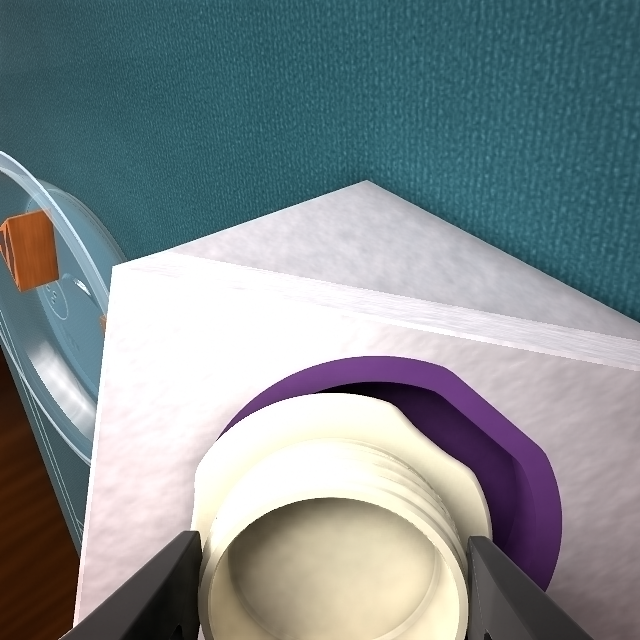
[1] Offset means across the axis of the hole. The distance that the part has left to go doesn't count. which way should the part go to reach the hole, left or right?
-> right

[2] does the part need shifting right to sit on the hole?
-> yes

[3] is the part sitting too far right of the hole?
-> no
